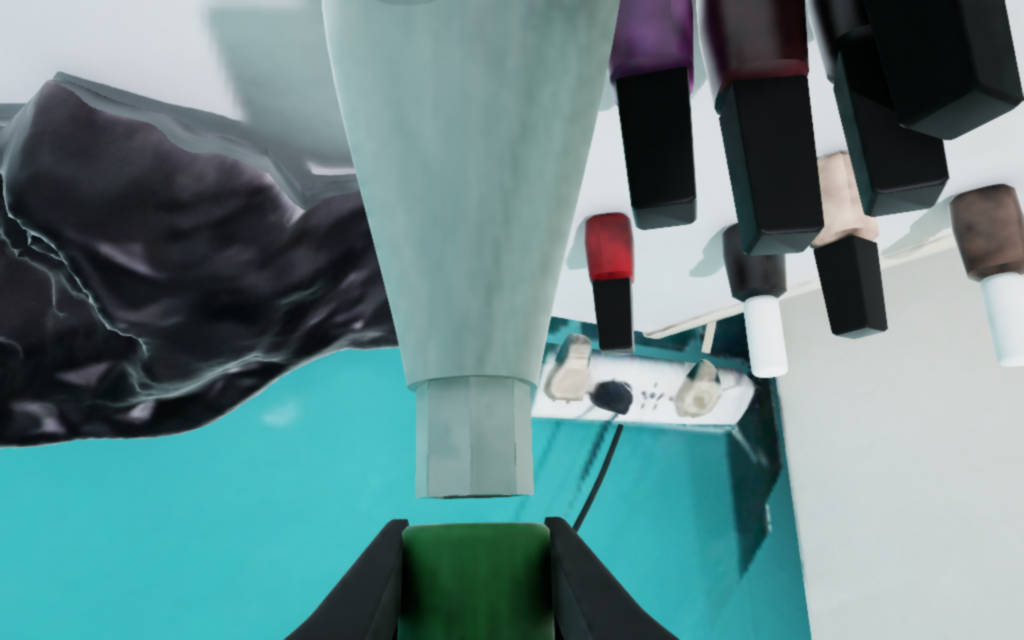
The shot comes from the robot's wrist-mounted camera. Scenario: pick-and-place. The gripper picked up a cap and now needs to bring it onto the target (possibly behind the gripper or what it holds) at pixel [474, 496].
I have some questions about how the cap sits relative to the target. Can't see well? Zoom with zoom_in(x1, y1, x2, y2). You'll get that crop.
zoom_in(330, 400, 570, 640)
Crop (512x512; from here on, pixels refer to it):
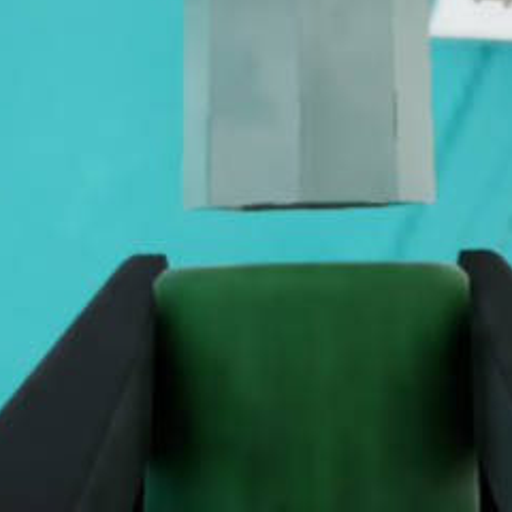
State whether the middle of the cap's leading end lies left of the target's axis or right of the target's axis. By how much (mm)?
0.2 mm right
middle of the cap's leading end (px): [311, 265]
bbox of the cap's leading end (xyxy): [152, 259, 468, 269]
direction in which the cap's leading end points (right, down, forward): [-0.02, -0.95, 0.31]
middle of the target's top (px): [308, 206]
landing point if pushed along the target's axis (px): [310, 207]
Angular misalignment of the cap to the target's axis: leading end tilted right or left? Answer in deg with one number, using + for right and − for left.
+1
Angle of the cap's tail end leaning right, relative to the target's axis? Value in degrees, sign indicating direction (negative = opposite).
-1
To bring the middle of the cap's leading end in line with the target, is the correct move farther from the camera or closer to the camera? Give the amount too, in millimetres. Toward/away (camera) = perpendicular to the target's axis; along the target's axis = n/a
Unclear from this view: somewhere between 6.0 mm closer and 13.0 mm farther. I'd look again from closer, or from another side.
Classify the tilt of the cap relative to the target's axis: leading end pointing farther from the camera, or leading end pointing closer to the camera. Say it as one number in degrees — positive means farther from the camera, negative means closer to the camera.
+2
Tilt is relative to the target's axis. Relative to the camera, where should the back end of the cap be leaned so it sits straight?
Away from the camera
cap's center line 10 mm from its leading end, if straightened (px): [313, 413]
